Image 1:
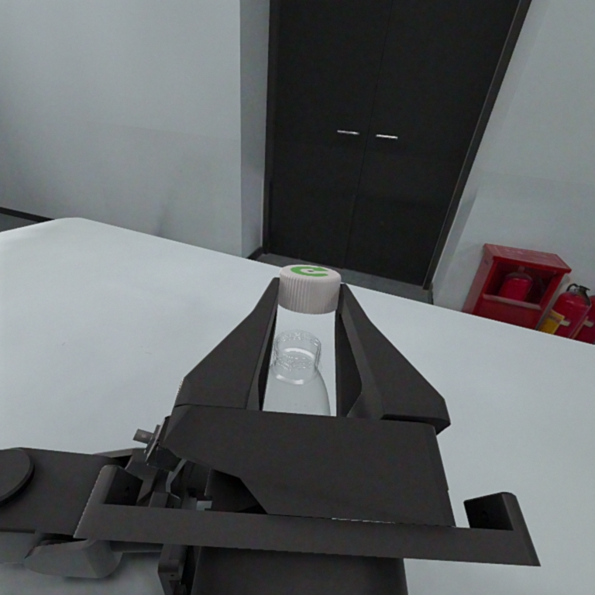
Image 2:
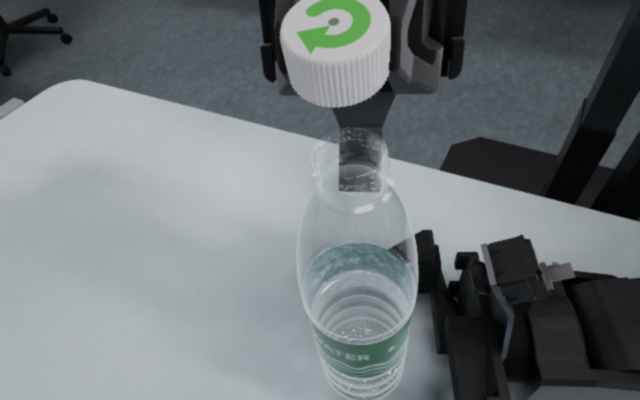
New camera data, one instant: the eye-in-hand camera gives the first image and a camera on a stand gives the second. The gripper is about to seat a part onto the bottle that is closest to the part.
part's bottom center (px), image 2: (338, 68)
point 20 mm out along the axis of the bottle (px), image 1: (301, 315)

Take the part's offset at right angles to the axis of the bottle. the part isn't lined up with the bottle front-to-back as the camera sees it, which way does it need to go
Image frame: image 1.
back, away from the camera

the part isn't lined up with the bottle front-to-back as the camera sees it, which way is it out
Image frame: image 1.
forward, toward the camera
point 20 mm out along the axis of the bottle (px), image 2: (346, 106)

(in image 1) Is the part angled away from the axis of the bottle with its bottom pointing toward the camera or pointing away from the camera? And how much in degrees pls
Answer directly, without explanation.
toward, 12°

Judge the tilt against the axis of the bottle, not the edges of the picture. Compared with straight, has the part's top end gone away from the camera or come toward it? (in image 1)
Away
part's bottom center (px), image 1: (307, 303)
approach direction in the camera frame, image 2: [0.10, 0.64, 0.76]
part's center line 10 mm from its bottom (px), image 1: (309, 284)
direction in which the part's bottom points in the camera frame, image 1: [-0.09, 0.95, 0.31]
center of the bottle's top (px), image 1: (297, 343)
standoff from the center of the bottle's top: 30.8 mm
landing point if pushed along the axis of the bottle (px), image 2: (344, 142)
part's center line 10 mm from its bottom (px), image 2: (335, 42)
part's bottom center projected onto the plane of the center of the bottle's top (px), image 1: (301, 348)
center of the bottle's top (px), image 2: (349, 151)

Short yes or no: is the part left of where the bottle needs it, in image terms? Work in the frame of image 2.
Yes

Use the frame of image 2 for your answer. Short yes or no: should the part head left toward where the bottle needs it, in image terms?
No

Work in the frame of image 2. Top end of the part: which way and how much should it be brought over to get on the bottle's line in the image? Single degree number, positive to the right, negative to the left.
2°

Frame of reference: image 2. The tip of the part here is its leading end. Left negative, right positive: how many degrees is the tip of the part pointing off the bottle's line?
2°
